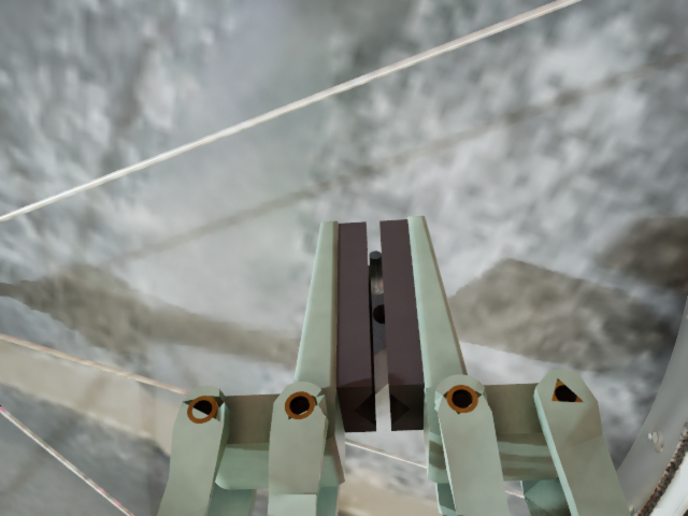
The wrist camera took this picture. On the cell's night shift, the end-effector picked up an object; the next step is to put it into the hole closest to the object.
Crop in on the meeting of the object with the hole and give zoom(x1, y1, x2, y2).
zoom(320, 230, 430, 340)
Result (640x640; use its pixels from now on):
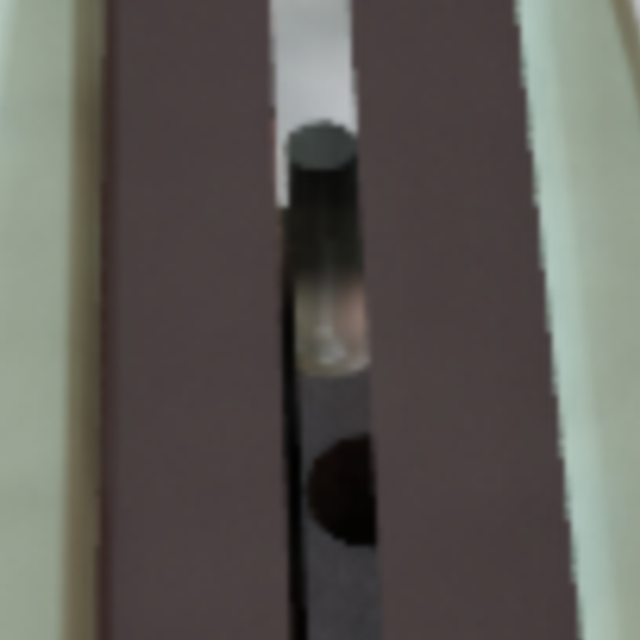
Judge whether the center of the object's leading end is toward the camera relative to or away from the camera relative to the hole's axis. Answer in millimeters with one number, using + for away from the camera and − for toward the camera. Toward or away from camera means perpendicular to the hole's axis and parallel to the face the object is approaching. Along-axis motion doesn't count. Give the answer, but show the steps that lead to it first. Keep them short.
Leading end at [331, 344], hole at [371, 490]
Gap along the axis ≈ 10.8 mm
Pushed straight in, it lands at [336, 454]
Its miss has a component of 37.5 px away from the camera
Scale that way ≈ 16.24 px/mm
Offset = 37.5 / 16.24 = 2.3 mm
=> 2.3
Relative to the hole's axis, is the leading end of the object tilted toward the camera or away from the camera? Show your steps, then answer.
If it were straight, the object would be seen about 33° from end-on
It's seen about 45° from end-on
Its rear end leans 45 - 33 = 12° away from the camera, so its leading end points toward the camera
=> Toward
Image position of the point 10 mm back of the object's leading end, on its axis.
[323, 199]
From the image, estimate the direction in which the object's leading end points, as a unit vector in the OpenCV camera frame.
[0.08, 0.74, 0.67]
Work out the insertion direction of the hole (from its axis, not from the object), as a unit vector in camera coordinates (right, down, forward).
[0.07, 0.59, 0.81]
